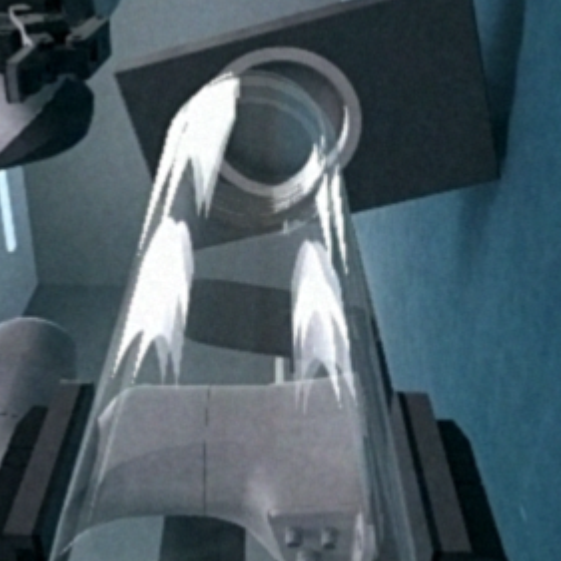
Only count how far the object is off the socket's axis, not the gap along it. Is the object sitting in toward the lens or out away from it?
in

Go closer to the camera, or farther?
Farther.

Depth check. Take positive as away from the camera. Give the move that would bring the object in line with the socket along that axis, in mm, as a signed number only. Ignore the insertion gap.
+5.2

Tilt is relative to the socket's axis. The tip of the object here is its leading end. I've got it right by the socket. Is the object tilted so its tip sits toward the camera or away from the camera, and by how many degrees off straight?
Tip toward the camera, 4°

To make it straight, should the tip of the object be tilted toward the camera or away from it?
The tip should be tilted 4° away from the camera.

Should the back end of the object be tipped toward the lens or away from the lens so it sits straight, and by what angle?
Toward the lens, 4°

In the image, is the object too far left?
Yes
